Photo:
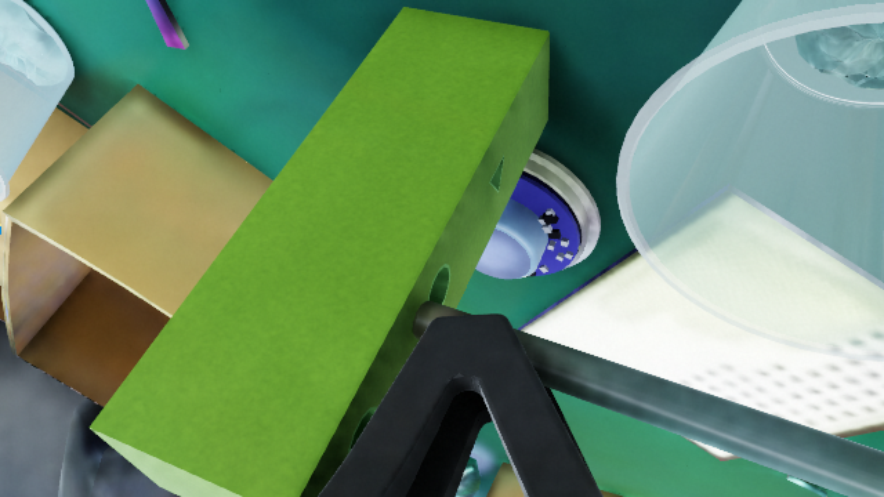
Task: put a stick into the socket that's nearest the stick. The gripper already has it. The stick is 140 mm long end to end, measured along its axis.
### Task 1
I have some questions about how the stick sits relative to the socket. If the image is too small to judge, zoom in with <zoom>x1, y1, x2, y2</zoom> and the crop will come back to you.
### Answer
<zoom>330, 250, 510, 430</zoom>
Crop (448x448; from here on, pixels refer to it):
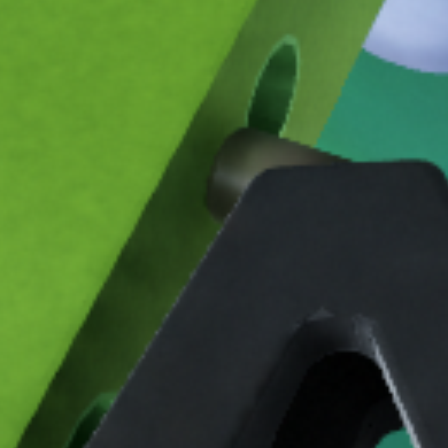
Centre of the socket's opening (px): (271, 102)
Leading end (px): (226, 172)
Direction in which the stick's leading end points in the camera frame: [-0.87, -0.26, 0.42]
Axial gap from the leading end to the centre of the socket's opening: 1.1 mm
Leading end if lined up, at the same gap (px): (283, 106)
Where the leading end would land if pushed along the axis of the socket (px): (213, 168)
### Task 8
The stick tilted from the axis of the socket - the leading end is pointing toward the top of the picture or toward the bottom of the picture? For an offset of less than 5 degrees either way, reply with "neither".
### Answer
neither
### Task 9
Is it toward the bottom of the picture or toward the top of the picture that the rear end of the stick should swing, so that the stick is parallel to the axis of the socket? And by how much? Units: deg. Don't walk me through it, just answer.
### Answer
Up, 1 degree
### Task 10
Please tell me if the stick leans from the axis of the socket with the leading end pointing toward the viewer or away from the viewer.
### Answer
Away
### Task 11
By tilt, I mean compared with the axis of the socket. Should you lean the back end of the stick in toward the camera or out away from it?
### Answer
away
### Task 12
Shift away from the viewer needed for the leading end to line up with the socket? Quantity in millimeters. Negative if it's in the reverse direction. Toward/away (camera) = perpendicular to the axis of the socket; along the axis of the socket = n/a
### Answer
9.6
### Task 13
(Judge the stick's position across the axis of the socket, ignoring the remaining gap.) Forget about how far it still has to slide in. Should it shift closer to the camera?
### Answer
No
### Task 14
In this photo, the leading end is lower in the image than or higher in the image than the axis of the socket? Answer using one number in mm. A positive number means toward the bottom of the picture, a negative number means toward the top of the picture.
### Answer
6.7
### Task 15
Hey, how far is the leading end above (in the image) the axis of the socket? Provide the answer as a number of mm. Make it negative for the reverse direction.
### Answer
-6.7
